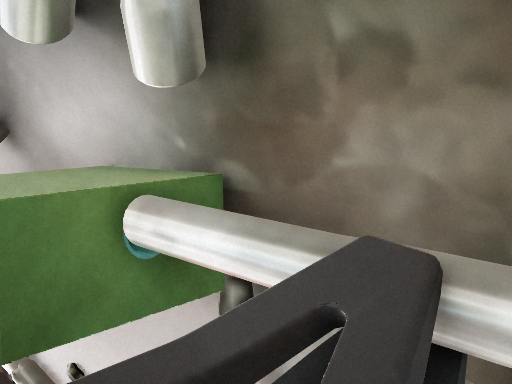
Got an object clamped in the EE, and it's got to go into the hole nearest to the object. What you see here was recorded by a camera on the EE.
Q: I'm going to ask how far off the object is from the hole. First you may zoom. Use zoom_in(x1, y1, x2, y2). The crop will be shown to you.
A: zoom_in(20, 10, 320, 310)
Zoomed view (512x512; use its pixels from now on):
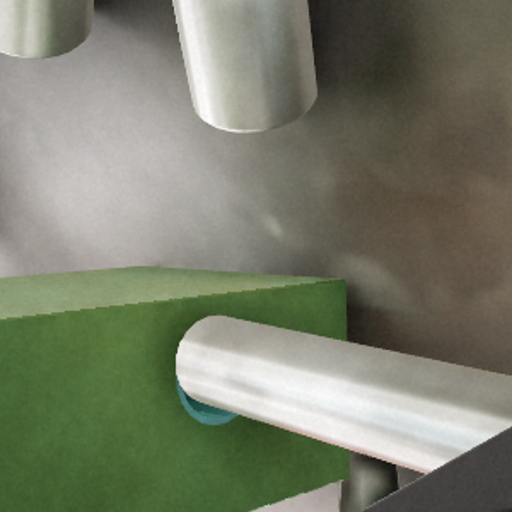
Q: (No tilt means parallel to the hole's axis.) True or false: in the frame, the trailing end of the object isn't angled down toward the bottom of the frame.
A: False
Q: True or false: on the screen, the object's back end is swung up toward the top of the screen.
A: False
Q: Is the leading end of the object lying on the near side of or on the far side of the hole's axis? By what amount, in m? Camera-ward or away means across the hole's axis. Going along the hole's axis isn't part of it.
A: 0.0058 m to the near side
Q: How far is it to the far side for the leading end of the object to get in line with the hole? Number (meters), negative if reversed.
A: +0.0058
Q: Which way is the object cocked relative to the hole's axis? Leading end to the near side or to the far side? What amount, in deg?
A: 5.7° to the far side
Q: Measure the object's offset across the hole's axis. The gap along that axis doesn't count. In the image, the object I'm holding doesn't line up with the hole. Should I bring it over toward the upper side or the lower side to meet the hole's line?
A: lower
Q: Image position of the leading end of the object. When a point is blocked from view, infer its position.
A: [208, 357]
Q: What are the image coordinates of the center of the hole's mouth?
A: [219, 370]
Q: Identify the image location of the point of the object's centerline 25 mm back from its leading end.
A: [321, 387]
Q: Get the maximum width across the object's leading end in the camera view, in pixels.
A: 88
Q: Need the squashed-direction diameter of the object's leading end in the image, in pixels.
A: 72
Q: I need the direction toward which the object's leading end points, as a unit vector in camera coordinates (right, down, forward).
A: [-0.70, -0.12, 0.70]
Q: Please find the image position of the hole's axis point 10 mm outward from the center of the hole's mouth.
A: [266, 377]
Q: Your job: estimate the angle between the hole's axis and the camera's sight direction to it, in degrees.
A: 41.8
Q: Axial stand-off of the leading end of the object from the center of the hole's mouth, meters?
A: 0.0037 m
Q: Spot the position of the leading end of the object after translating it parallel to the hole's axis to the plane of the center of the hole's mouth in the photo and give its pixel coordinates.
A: [191, 355]
